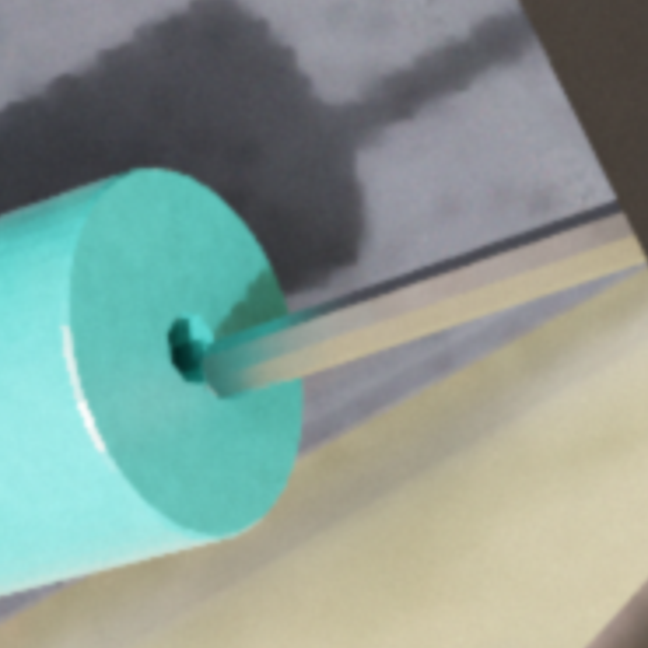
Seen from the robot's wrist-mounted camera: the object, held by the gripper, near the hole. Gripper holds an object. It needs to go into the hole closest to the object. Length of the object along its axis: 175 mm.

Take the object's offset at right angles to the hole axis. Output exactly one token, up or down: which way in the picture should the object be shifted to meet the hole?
up
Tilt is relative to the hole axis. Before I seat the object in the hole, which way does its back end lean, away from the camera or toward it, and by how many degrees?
Away from the camera, by 2.4 degrees.
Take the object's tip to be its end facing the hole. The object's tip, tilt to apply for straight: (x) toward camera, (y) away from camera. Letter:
y
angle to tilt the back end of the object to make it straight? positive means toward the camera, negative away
+2.4°
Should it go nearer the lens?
Yes
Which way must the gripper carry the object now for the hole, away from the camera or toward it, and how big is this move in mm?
Toward the camera, 1.7 mm.
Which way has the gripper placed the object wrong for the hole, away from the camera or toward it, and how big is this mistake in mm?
Away from the camera, 1.7 mm.
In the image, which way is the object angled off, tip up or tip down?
Tip down
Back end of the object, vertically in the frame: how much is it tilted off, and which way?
2.3°, up
